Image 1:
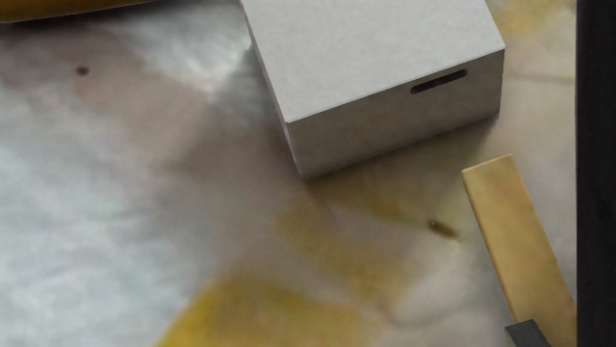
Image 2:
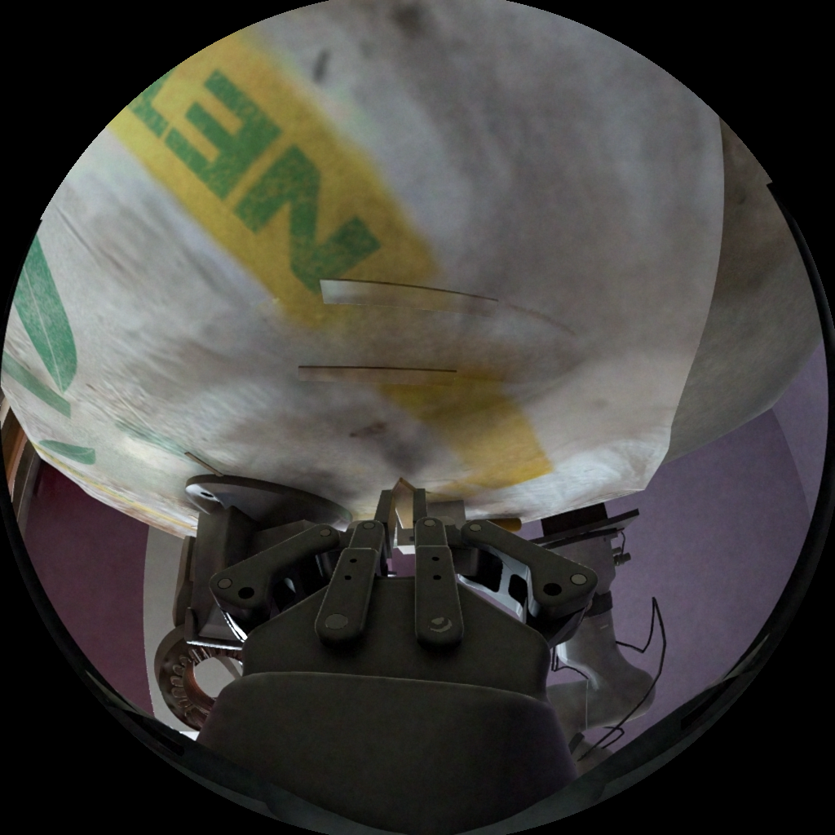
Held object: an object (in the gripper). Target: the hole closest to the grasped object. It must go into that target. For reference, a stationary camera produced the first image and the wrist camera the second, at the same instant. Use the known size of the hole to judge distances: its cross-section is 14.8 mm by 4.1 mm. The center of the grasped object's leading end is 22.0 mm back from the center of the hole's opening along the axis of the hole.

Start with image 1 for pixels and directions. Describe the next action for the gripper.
Swing the object's back end 5° toward the camera, pivoting on its leading end. Move the object 0.002 m left and 0.005 m toward the camera. Then slide it straight in.
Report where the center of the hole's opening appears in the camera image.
[439, 81]
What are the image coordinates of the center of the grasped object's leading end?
[485, 162]
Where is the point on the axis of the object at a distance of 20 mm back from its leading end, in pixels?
[515, 238]
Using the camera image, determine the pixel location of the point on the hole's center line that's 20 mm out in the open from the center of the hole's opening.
[469, 151]
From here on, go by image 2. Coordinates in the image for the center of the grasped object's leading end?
[411, 526]
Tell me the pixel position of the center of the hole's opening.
[418, 538]
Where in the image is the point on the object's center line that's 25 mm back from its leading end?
[408, 514]
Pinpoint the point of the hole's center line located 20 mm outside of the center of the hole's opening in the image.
[416, 533]
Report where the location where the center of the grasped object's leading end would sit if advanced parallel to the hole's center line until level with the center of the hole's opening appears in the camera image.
[413, 532]
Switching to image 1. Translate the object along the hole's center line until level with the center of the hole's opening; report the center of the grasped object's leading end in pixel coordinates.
[451, 86]
